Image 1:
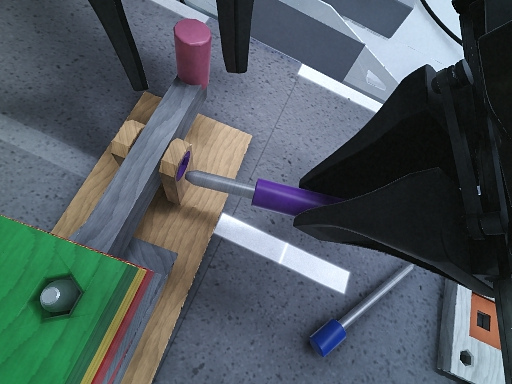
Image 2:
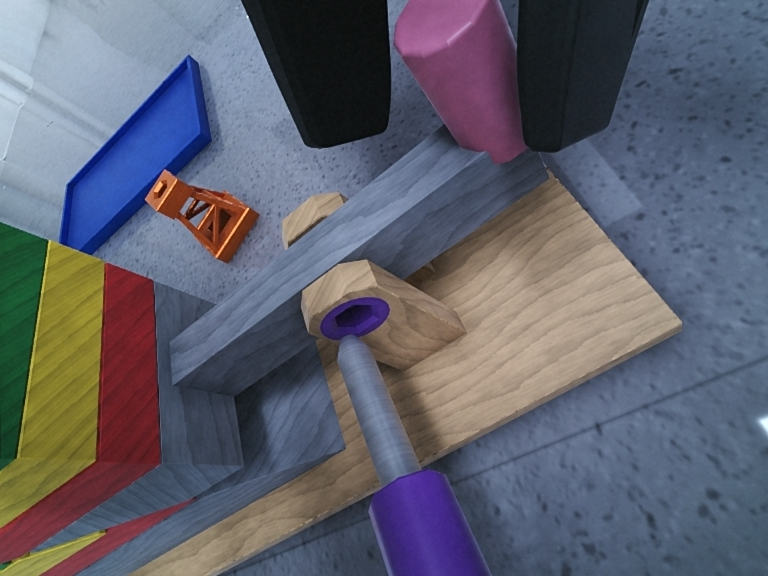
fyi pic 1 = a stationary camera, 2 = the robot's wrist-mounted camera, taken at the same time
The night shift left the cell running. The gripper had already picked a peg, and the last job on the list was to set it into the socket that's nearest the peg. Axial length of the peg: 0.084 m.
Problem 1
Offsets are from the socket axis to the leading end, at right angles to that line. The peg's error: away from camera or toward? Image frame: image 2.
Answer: Away from the camera.
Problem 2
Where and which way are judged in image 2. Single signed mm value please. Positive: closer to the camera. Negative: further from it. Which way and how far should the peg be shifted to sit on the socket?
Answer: 2.2
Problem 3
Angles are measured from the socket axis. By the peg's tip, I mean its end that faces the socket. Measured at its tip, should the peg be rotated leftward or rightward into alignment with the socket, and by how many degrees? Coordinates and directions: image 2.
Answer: Rightward, 2°
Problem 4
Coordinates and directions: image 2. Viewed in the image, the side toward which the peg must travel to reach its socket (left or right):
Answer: Right
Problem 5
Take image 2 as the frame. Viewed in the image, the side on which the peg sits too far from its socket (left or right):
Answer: Left
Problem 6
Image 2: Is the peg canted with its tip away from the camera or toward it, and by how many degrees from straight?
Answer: Tip away from the camera, 9°
